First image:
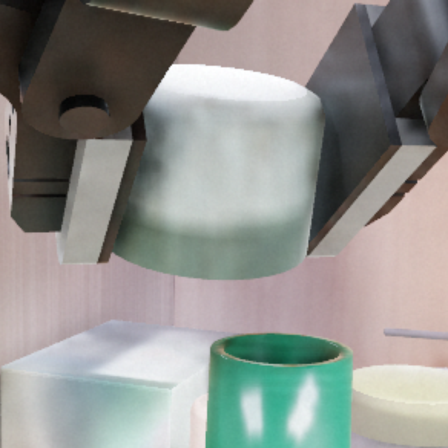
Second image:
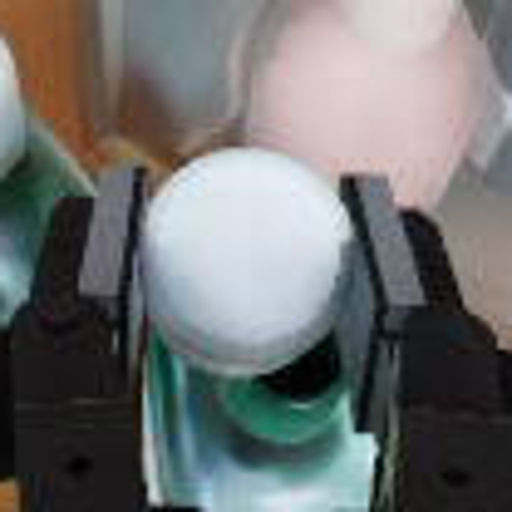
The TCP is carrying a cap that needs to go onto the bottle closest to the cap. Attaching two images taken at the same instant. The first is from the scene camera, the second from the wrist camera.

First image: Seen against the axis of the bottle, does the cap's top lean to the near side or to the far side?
near side
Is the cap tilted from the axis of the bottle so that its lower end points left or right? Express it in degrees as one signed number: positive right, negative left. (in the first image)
-4
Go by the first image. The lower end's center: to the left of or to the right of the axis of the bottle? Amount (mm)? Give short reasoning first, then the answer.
Lower end at (205, 239), bottle at (281, 349)
Gap along the axis ≈ 16.5 mm
Pushed straight on, it lands at (202, 344)
Its miss has a component of 79.2 px left
Scale that way ≈ 6.49 px/mm
Offset = 79.2 / 6.49 = 12.2 mm
Answer: left, 12.2 mm
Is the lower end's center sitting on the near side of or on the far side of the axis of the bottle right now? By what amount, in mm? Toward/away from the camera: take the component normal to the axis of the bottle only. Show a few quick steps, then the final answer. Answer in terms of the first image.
The first image: lower end at (205, 239), bottle at (281, 349)
The second image: lower end at (238, 279), bottle at (295, 346)
Let g be the gap along the axis, d the offset away from the first image's camera, and s the offset to the right in the first image
s ≈ -12.2 mm
In the first image it looks 16.1 mm out along the axis: 0.97 g + 0.25 d + 0.01 s = 16.1
In the second image it looks 6.7 mm out along the axis: 0.35 g + 0.94 d + 0.01 s = 6.7
Solving: g = 16.4 mm, d = 1.1 mm
Answer: far side, 1.1 mm
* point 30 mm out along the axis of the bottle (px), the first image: (289, 152)
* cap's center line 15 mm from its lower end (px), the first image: (213, 142)
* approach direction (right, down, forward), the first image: [-0.04, 0.99, 0.16]
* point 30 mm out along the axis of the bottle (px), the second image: (321, 278)
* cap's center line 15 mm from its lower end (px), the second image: (244, 262)
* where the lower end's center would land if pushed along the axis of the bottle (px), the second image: (230, 316)
